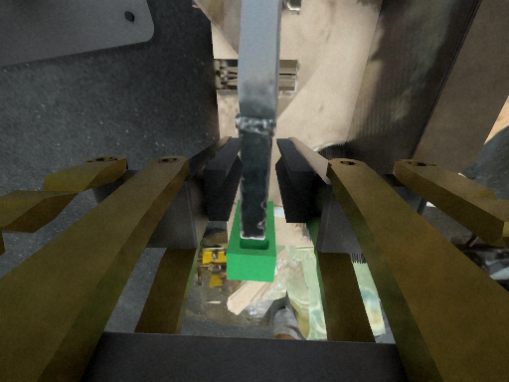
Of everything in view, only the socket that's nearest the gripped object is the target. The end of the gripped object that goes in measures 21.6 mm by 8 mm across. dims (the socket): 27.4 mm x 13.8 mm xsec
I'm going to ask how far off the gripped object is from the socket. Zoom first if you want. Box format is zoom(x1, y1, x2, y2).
zoom(170, 150, 300, 280)
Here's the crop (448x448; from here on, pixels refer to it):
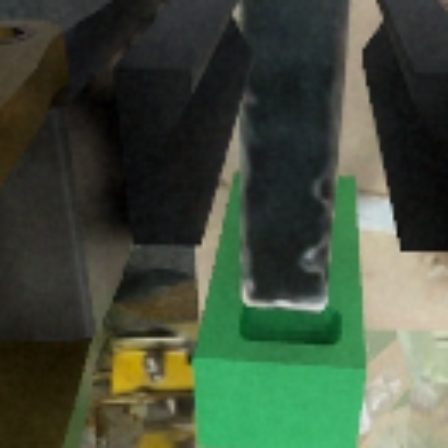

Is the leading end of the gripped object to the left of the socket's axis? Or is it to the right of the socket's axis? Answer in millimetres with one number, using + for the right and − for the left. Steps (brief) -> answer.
Leading end at (284, 302), socket at (290, 323)
Gap along the axis ≈ 10.9 mm
Pushed straight in, it lands at (283, 332)
Its miss has a component of 6.3 px to the left
Scale that way ≈ 3.76 px/mm
Offset = 6.3 / 3.76 = 1.7 mm
So: -1.7

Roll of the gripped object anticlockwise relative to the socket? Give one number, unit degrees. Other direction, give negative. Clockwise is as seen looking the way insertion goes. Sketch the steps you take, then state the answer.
Across its leading end, its midline runs from (244, 299) to (325, 305)
Matched to the socket, that would run from (244, 299) to (326, 304)
So it's rolled about 2° clockwise
So: -2

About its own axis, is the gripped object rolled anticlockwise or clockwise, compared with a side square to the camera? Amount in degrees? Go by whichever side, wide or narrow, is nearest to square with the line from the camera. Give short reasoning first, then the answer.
Across its leading end, its midline runs from (244, 299) to (325, 305)
Square to the camera, that would run from (243, 301) to (325, 303)
So it's rolled about 4° clockwise
So: clockwise, 4°

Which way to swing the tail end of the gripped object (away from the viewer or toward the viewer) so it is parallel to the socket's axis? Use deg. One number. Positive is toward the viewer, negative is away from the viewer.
-2

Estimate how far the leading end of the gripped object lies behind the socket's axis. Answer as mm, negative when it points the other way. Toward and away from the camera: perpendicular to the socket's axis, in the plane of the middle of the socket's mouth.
-3.4

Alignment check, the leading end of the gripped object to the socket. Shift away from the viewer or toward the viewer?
away

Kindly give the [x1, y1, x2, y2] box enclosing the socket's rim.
[238, 302, 341, 345]

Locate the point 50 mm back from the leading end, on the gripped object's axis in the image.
(289, 134)

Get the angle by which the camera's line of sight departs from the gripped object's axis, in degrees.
44°

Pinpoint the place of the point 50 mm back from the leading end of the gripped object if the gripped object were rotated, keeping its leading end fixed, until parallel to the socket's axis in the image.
(291, 131)

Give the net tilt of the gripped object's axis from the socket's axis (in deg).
2°
